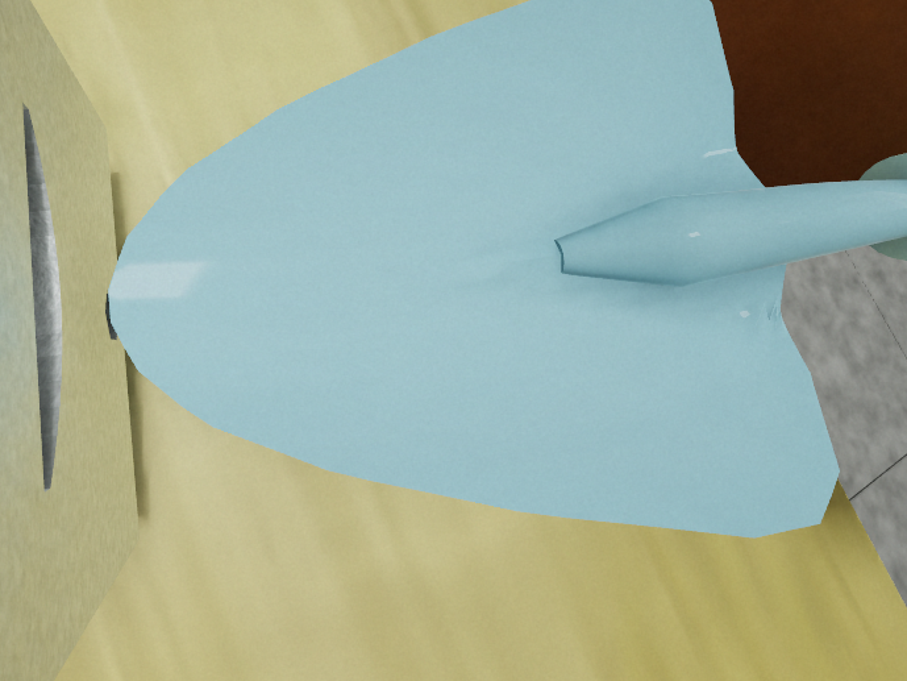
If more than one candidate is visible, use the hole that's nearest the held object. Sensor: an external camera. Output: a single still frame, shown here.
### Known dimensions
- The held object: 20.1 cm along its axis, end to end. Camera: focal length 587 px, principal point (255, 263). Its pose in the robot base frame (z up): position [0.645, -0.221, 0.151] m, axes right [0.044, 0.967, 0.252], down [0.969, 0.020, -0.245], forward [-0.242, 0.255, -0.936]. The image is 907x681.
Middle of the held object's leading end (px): (110, 306)
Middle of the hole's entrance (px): (47, 291)
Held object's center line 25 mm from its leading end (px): (295, 284)
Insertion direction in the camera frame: [-0.99, 0.11, -0.04]
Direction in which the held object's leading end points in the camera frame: [-0.99, 0.12, -0.04]
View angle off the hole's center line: 72 deg

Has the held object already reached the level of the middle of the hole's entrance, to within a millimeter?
No
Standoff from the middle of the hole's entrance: 7.5 mm
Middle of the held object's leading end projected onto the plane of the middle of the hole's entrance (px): (54, 313)

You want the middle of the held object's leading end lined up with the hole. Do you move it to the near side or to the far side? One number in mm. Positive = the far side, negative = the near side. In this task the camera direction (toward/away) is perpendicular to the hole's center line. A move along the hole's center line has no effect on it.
-1.7

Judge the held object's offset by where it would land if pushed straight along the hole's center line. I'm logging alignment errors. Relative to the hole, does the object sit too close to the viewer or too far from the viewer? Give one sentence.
It sits too far from the viewer.

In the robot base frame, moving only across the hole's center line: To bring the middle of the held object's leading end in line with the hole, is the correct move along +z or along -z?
+z

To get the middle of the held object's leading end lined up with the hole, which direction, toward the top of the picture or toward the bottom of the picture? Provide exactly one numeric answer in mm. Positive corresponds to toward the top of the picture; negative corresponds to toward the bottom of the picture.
+2.9

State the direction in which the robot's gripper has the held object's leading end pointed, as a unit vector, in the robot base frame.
[0.08, -0.97, -0.24]

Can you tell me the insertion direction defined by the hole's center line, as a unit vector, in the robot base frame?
[0.07, -0.97, -0.24]

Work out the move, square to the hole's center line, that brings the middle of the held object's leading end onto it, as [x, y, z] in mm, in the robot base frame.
[-2.5, -0.7, 2.2]
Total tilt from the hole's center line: 0 deg
